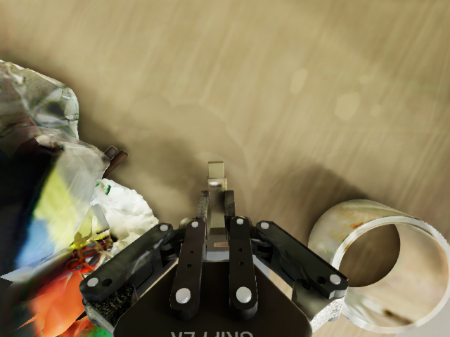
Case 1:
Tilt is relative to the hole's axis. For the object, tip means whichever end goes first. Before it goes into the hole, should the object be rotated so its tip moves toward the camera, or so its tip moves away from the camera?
It should be rotated so its tip moves toward the camera.
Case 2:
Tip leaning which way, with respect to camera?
Away from the camera.
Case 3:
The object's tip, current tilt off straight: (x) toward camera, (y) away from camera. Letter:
y
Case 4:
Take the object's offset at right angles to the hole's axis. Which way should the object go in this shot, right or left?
It should go right.
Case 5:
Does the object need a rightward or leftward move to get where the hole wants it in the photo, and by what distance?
Rightward, 4.8 mm
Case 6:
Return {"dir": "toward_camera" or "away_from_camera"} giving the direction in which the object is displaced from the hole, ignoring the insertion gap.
{"dir": "away_from_camera"}
